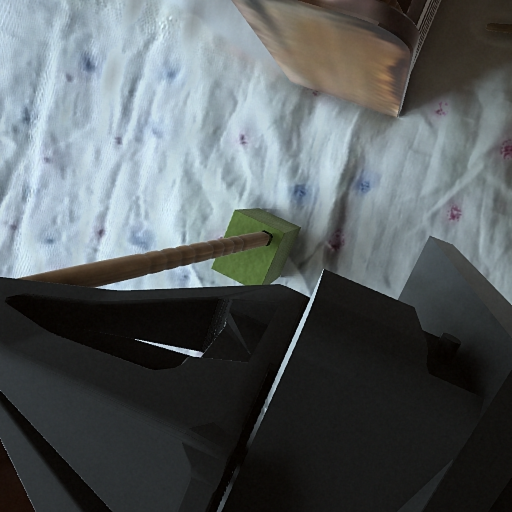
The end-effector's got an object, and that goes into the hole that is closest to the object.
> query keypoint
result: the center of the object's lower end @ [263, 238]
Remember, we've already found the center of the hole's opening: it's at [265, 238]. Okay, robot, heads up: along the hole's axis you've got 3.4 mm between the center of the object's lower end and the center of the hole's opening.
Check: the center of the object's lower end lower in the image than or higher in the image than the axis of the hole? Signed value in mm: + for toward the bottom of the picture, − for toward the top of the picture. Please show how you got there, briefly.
Leading end at [263, 238], hole at [265, 238]
Gap along the axis ≈ 3.4 mm
Pushed straight in, it lands at [265, 237]
Its miss has a component of 0.3 px toward the top of the picture
Scale that way ≈ 1.79 px/mm
Offset = 0.3 / 1.79 = 0.2 mm
Final answer: -0.2
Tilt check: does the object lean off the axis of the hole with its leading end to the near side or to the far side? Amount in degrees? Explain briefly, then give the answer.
If it were straight, the object would be seen about 16° from end-on
It's seen about 27° from end-on
Its tail end leans 27 - 16 = 11° to the far side, so its leading end points to the near side
Final answer: 11° to the near side
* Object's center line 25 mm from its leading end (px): [241, 243]
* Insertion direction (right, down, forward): [0.27, -0.12, 0.95]
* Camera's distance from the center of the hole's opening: 24.4 cm
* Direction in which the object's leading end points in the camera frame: [0.46, -0.13, 0.88]
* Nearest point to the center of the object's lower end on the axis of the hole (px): [263, 238]
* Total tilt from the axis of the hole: 12°
